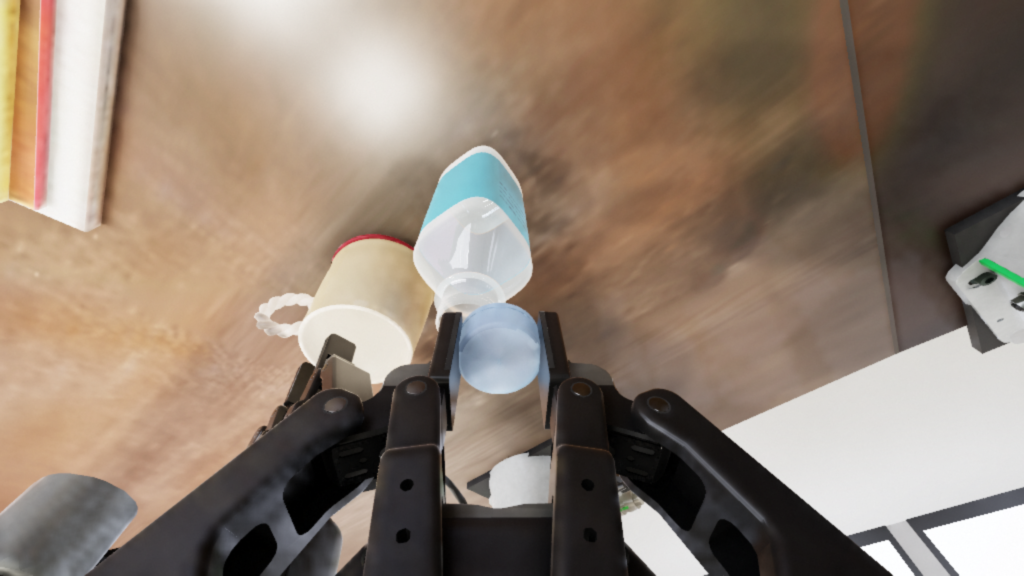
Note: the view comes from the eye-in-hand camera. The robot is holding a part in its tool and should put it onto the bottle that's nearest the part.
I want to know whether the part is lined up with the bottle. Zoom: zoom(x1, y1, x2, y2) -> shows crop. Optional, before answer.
zoom(400, 230, 620, 450)
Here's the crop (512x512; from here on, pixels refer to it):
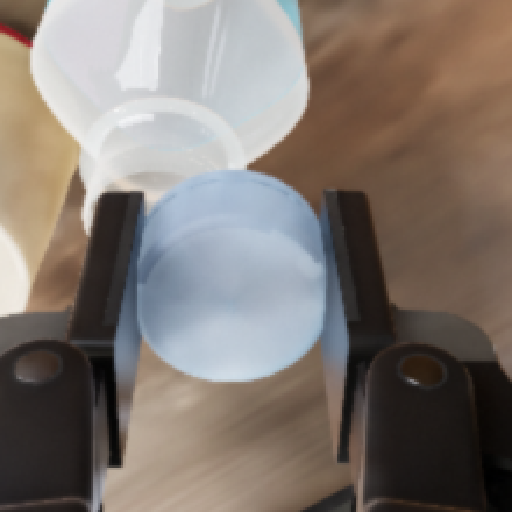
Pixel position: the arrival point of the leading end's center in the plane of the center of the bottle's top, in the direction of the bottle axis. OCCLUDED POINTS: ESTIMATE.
[231, 206]
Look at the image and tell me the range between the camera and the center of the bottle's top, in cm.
15.8 cm
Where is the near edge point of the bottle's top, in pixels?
[158, 164]
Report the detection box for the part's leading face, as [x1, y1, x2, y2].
[138, 167, 323, 327]
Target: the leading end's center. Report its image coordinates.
[231, 250]
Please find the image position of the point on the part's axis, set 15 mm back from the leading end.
[231, 302]
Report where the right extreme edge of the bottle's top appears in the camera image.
[233, 227]
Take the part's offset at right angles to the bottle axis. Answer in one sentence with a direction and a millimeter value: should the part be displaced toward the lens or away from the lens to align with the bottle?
It should be displaced 4.8 mm away from the lens.
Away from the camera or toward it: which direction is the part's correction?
Away from the camera.
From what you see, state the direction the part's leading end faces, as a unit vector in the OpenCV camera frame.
[-0.04, -0.40, 0.92]
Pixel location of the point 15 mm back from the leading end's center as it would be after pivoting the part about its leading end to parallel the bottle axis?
[231, 319]
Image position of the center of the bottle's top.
[158, 224]
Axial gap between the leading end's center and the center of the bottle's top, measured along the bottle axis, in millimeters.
11.3 mm
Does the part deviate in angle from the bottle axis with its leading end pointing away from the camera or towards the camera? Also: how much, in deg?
away, 12°
